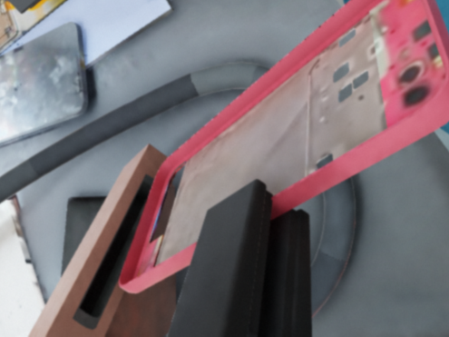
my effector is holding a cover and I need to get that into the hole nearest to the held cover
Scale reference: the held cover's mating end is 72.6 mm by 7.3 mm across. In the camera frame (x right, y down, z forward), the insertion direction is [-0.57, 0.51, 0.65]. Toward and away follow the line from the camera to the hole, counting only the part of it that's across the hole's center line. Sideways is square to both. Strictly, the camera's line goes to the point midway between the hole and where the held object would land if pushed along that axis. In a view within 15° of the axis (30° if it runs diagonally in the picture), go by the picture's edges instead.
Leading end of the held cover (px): x=145, y=224
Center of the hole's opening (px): x=123, y=241
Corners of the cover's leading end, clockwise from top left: x=157, y=170, x=168, y=177, x=131, y=290, x=116, y=282
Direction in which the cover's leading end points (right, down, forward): [-0.58, 0.52, 0.63]
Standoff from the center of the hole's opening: 16.7 mm
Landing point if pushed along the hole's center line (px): x=129, y=236
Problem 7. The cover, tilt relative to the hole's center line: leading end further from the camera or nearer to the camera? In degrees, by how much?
Nearer, 1 degree
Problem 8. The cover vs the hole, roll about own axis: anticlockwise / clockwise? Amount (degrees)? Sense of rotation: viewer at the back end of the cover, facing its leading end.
Anticlockwise, 5 degrees
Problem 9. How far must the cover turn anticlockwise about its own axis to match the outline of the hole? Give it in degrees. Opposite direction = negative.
-5
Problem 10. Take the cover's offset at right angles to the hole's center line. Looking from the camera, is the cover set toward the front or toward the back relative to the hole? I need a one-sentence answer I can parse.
It is set toward the back.
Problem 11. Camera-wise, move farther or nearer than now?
Nearer
